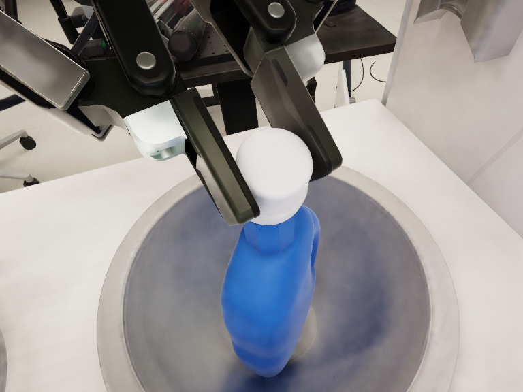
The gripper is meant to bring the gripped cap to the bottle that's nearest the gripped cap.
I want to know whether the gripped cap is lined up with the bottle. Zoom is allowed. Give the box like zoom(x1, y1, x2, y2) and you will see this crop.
zoom(210, 100, 360, 250)
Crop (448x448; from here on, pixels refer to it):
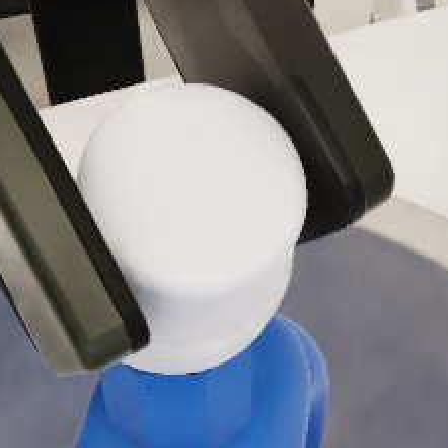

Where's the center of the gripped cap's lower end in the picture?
(169, 265)

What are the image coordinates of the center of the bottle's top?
(173, 308)

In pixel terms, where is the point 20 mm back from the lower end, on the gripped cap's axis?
(190, 194)

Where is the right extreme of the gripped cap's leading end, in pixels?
(279, 261)

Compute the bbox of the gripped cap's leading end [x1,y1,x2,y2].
[58, 163, 279, 374]

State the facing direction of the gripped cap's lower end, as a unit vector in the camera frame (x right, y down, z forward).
[-0.08, 0.31, 0.95]

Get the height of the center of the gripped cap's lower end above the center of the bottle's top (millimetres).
7.5 mm

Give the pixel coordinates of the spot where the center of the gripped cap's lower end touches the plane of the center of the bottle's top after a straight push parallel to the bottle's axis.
(173, 308)

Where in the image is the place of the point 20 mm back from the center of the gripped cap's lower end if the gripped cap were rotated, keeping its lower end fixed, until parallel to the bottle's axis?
(159, 128)

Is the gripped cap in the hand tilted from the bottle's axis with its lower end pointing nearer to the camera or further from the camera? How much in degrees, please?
further, 23°

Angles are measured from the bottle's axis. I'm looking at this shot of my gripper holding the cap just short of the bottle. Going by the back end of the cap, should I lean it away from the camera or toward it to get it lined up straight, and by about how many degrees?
Away from the camera, 23°

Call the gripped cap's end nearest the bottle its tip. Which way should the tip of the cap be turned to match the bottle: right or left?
Right

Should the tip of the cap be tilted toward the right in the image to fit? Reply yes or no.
yes

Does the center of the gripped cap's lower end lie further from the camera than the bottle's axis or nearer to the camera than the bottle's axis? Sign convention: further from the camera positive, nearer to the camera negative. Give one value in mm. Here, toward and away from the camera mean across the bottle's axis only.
0.1

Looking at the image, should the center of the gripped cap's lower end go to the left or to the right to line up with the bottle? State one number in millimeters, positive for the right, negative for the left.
0.0

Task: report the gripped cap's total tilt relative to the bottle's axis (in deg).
24°
